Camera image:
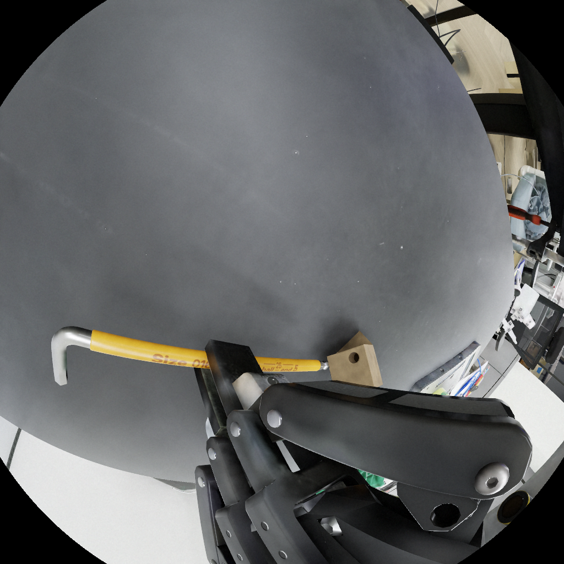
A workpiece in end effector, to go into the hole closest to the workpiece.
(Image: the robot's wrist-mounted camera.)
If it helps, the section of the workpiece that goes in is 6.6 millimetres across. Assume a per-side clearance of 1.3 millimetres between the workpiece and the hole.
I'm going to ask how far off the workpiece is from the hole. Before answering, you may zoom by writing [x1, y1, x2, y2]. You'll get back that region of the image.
[280, 310, 380, 410]
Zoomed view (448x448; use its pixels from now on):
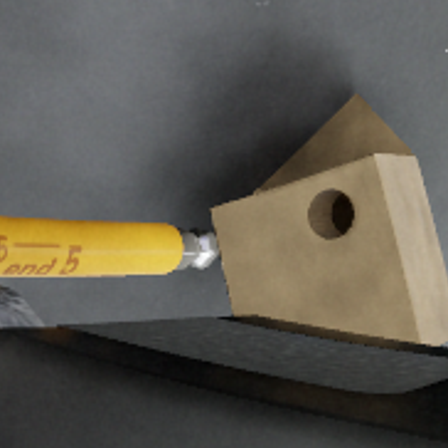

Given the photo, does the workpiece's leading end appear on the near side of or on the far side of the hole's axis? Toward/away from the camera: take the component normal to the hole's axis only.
Far side

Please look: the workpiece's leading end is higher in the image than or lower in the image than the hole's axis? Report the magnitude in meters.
Lower, 0.0043 m

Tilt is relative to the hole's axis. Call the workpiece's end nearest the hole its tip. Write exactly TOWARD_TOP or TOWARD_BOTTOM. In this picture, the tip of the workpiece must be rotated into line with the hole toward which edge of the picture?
TOWARD_TOP

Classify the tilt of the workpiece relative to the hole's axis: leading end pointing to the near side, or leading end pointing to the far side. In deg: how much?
Near side, 4°

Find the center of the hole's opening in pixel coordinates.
(330, 214)

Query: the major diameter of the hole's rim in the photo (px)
51 px

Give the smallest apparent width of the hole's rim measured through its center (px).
46 px

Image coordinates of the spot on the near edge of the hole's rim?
(354, 212)

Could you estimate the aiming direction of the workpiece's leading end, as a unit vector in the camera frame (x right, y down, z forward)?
[0.70, 0.27, 0.66]

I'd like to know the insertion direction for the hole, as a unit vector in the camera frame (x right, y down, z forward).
[0.65, 0.26, 0.72]

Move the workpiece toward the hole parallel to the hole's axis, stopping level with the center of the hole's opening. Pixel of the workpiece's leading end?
(288, 241)

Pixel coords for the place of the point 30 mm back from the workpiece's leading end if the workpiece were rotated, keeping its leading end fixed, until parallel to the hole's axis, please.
(96, 254)
